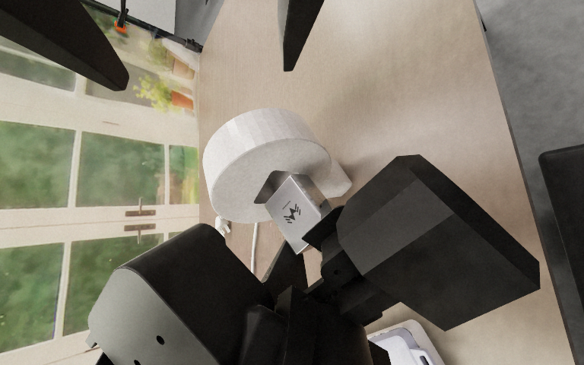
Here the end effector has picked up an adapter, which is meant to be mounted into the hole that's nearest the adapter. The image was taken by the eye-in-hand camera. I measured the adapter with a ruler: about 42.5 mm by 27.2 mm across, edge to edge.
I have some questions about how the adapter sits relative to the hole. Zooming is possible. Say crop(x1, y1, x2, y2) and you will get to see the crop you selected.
crop(230, 140, 350, 260)
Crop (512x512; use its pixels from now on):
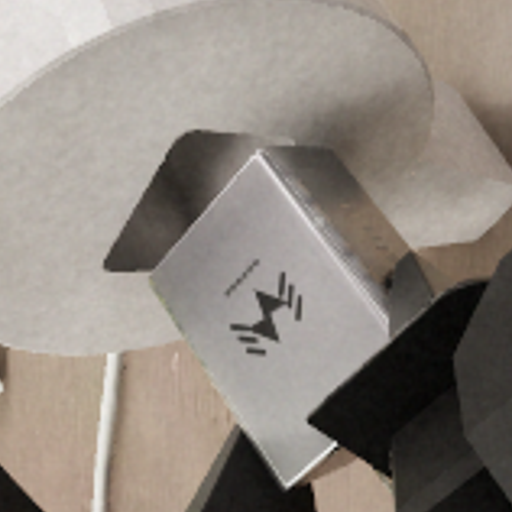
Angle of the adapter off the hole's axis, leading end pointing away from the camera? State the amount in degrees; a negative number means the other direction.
-10
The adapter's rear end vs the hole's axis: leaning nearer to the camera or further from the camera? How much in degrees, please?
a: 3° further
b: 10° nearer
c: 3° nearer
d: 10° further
d
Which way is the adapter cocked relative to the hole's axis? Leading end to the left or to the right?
Left
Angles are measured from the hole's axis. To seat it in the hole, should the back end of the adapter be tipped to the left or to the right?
left
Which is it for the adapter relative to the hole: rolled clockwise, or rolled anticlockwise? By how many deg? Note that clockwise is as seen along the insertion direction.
12° clockwise
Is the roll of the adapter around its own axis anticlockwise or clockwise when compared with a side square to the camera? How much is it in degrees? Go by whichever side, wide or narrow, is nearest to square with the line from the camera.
30° anticlockwise
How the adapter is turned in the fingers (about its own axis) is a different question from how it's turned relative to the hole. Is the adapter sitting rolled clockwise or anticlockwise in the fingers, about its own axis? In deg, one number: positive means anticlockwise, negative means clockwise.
+1
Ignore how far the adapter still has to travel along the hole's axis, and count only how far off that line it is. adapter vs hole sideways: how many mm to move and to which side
7.4 mm, left
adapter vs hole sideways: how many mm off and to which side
7.4 mm, right
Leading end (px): (239, 213)
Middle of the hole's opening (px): (197, 207)
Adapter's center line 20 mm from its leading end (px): (292, 288)
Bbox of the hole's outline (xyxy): [96, 128, 301, 272]
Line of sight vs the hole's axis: 56°
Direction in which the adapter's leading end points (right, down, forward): [-0.55, -0.74, 0.39]
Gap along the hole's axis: 4.9 mm
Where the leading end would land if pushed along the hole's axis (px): (230, 196)
